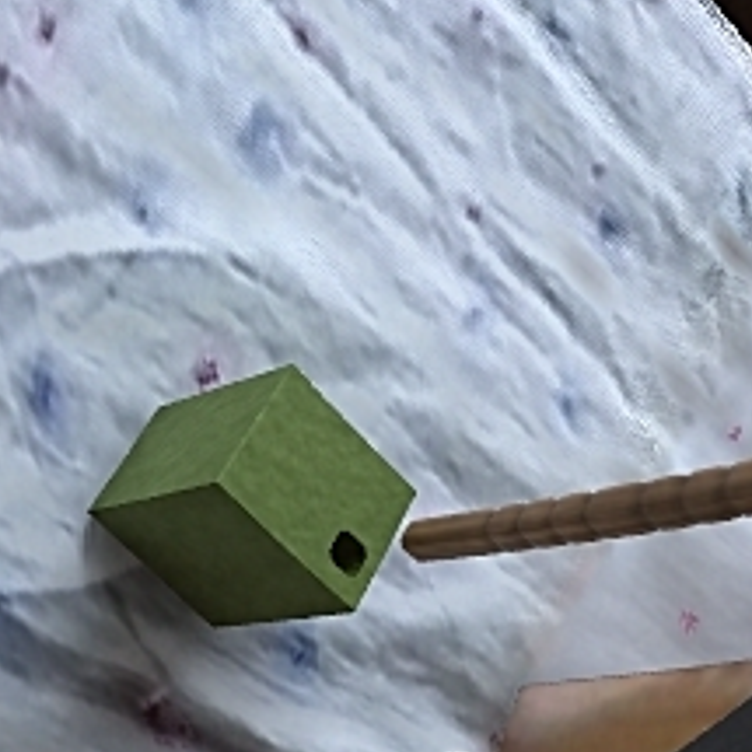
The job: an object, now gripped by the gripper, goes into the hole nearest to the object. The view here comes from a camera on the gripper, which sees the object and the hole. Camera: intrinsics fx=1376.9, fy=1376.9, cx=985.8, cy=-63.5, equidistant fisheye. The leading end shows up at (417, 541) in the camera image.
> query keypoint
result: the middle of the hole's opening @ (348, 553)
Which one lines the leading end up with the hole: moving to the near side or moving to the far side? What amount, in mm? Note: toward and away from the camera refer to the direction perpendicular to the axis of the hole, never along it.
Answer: near side, 5.0 mm
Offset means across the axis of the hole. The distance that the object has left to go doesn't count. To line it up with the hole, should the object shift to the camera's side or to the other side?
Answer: the camera's side
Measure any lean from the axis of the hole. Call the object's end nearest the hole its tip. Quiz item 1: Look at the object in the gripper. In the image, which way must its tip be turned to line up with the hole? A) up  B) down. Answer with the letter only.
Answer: B
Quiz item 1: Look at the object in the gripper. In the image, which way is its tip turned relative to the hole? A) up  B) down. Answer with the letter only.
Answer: A
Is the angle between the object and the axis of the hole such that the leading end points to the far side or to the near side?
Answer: far side
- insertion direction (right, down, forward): [-0.87, 0.38, 0.32]
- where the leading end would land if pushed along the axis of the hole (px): (367, 550)
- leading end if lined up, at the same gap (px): (397, 544)
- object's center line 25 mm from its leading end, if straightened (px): (507, 524)
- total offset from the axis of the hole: 5.0 mm
